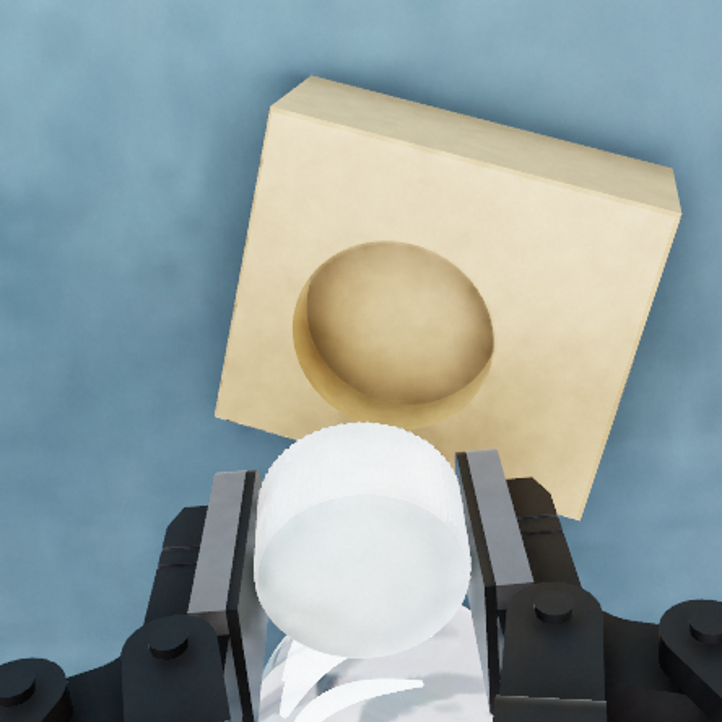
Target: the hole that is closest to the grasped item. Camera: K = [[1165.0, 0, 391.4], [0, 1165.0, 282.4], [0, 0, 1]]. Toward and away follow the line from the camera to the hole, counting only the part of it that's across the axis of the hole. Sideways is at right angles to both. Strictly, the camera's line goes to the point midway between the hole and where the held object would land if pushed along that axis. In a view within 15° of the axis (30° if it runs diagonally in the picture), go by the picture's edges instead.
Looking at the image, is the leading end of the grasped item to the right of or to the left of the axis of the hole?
right
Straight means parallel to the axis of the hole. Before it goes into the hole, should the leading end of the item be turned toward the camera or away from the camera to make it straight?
away
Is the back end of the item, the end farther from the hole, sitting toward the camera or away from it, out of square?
Away from it
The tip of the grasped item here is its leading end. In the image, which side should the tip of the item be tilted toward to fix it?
Right
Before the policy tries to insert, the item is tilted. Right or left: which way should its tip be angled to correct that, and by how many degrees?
Right, 14 degrees
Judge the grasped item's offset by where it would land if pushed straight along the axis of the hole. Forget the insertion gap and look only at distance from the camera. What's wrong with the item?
Too far from the camera.
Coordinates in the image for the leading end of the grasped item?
(360, 506)
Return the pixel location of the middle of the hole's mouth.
(391, 338)
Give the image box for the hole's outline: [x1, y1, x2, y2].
[293, 241, 493, 430]
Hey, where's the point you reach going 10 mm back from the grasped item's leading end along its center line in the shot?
(361, 547)
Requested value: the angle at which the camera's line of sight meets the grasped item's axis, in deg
38
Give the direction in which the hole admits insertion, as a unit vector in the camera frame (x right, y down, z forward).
[0.17, -0.34, 0.92]
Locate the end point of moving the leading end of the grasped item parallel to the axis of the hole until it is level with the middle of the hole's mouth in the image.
(393, 418)
